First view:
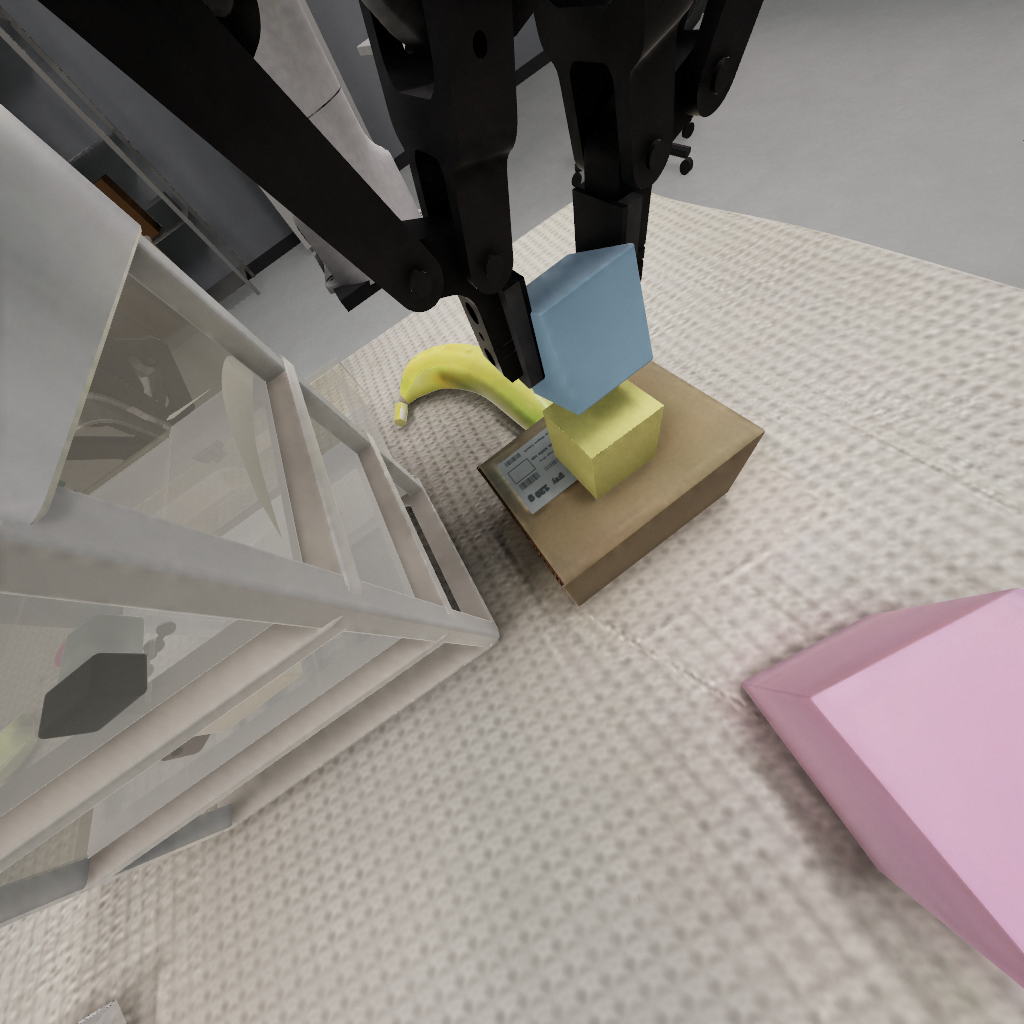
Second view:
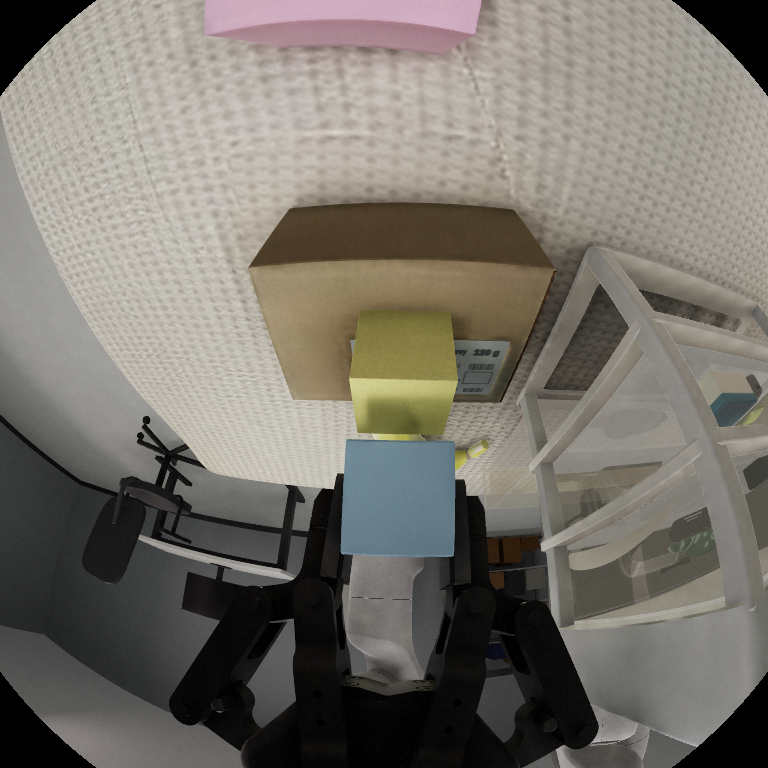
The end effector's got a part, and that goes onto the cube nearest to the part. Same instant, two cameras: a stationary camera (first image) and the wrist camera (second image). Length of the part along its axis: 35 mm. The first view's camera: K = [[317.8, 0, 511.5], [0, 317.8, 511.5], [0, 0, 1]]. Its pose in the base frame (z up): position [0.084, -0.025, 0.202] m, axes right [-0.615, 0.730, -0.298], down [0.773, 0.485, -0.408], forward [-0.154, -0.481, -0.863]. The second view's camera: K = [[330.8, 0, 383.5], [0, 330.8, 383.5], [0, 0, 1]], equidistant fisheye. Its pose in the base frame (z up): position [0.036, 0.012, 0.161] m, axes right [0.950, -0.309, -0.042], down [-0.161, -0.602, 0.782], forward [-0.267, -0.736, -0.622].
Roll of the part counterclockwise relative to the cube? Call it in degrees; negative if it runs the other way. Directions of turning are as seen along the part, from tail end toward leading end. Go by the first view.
1
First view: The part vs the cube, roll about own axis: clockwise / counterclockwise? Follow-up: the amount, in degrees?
1° counterclockwise
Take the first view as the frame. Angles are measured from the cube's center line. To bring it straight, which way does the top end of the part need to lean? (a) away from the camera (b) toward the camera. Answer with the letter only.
b
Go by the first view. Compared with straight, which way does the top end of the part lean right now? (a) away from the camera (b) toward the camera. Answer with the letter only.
a
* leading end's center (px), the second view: (400, 448)
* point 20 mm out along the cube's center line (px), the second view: (401, 461)
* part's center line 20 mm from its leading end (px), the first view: (571, 327)
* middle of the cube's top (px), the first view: (598, 408)
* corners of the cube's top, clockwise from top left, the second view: (348, 378), (458, 380), (444, 435), (356, 433)
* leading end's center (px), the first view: (588, 378)
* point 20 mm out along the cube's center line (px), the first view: (595, 369)
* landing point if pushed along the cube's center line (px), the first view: (590, 401)
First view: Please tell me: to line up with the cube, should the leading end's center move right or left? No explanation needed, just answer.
right
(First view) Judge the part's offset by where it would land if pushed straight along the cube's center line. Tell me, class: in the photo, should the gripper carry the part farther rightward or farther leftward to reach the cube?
It should carry it farther rightward.
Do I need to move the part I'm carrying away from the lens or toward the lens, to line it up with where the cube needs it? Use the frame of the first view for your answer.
I need to move it toward the lens.
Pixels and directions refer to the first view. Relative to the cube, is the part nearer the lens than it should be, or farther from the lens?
Farther
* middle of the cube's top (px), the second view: (402, 410)
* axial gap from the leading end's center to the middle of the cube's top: 12.5 mm
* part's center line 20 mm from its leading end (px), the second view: (398, 505)
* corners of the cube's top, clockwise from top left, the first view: (540, 410), (604, 363), (665, 405), (591, 459)
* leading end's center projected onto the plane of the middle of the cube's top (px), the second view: (400, 418)
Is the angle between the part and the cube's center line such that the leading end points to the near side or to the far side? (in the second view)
near side
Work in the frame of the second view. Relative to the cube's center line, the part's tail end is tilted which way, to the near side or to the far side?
far side
